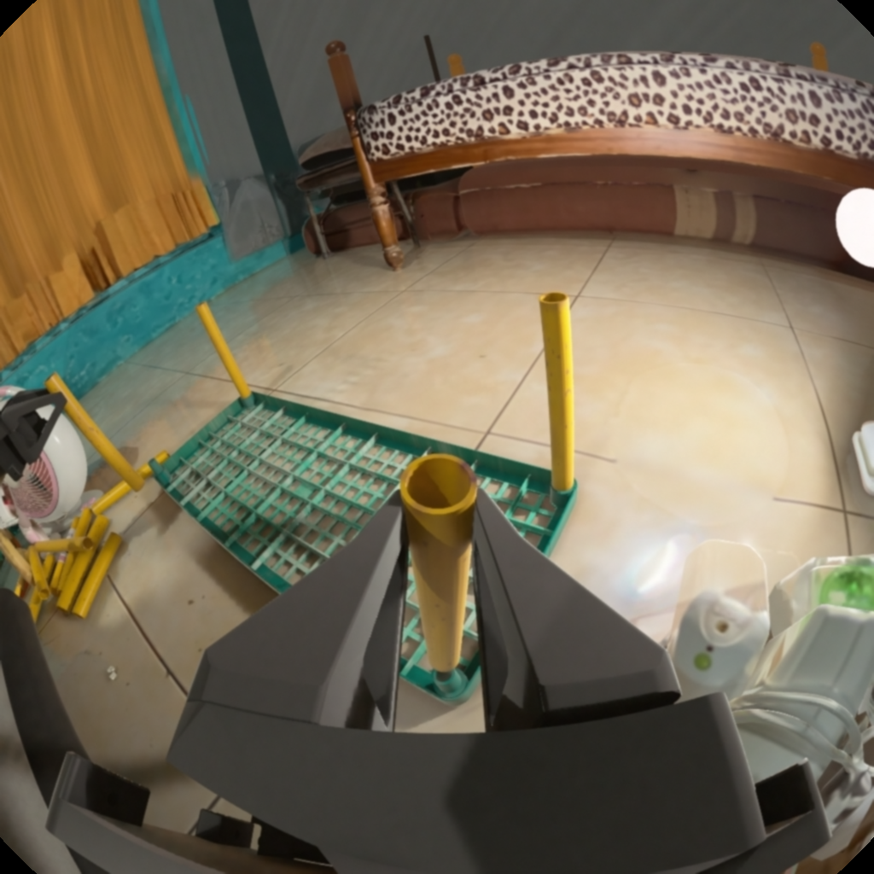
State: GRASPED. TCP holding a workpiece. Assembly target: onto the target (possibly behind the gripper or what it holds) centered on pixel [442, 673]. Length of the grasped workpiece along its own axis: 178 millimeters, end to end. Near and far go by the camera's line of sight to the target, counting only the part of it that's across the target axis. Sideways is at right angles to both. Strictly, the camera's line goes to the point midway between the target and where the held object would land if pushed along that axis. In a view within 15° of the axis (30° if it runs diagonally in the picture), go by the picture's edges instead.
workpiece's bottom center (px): (443, 657)
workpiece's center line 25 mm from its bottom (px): (443, 647)
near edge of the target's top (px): (449, 682)
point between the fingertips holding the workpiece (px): (440, 504)
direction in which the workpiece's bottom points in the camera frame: [0.02, 0.71, 0.71]
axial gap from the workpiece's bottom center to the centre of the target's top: 11 mm
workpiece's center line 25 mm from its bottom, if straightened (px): (434, 643)
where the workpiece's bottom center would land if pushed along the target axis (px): (447, 662)

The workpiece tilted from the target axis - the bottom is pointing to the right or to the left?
left

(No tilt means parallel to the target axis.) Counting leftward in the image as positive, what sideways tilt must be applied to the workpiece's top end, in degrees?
6.8°

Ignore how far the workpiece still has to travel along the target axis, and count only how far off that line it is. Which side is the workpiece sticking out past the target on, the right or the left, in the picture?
right

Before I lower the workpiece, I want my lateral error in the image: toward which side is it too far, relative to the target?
The right.

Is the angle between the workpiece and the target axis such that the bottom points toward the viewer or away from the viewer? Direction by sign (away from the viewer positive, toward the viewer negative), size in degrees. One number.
10.3

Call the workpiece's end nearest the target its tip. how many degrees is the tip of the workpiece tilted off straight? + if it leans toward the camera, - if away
-10.3°

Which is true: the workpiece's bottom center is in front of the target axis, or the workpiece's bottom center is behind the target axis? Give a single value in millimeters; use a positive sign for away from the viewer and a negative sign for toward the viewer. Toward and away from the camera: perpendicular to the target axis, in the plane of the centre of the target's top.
5

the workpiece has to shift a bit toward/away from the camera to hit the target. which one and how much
toward, 5 mm
